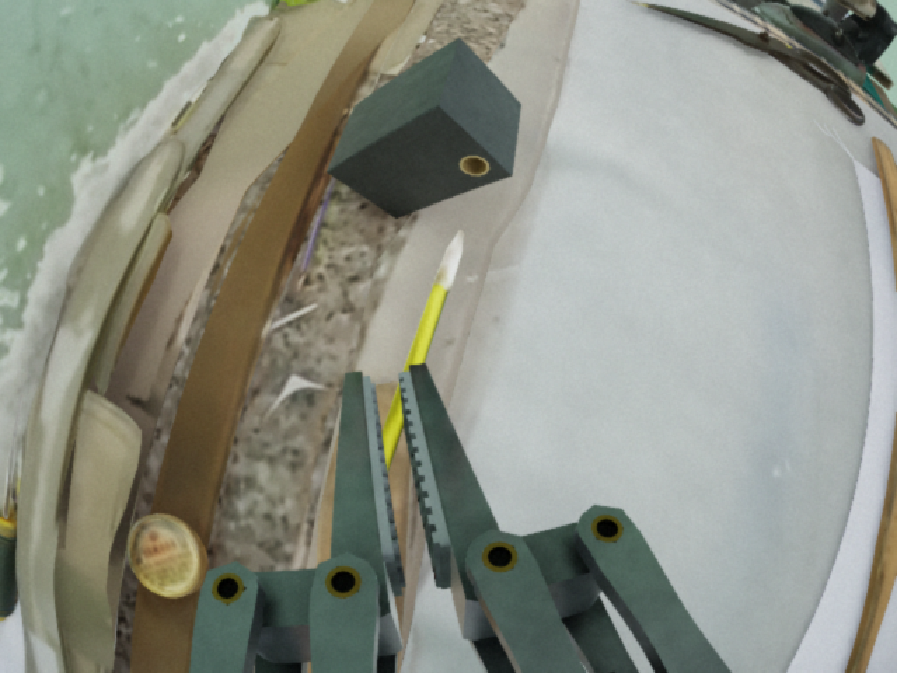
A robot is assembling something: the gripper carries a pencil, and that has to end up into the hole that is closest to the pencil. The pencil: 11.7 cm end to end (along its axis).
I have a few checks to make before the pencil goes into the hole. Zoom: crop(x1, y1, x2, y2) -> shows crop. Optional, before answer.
crop(350, 100, 560, 310)
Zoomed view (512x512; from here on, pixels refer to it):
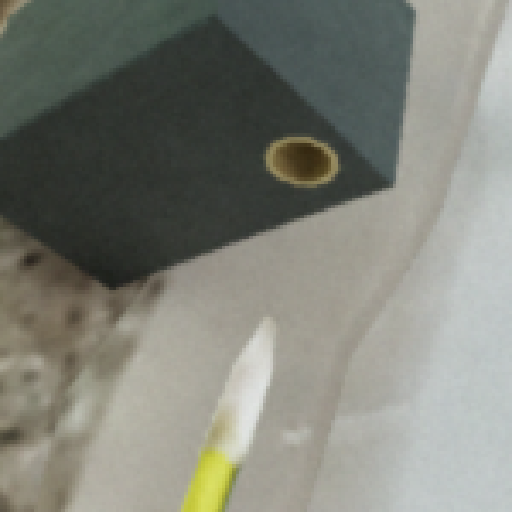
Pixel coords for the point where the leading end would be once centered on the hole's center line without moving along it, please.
(274, 304)
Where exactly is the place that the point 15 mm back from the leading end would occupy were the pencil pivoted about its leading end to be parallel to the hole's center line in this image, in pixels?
(252, 412)
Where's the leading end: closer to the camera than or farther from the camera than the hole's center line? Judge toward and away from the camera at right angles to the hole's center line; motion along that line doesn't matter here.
farther
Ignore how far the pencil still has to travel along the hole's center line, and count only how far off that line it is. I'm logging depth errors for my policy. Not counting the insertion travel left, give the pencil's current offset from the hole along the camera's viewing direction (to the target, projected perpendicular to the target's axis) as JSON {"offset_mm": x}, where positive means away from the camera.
{"offset_mm": 5}
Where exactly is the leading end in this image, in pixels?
(269, 321)
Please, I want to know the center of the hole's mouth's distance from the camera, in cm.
16.8 cm
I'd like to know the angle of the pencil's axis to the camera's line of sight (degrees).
58
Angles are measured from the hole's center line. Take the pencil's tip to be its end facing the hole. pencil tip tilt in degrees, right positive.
7
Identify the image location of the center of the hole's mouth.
(301, 162)
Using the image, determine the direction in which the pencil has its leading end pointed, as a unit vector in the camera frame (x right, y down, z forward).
[0.30, -0.90, 0.31]
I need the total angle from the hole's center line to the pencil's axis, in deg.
7
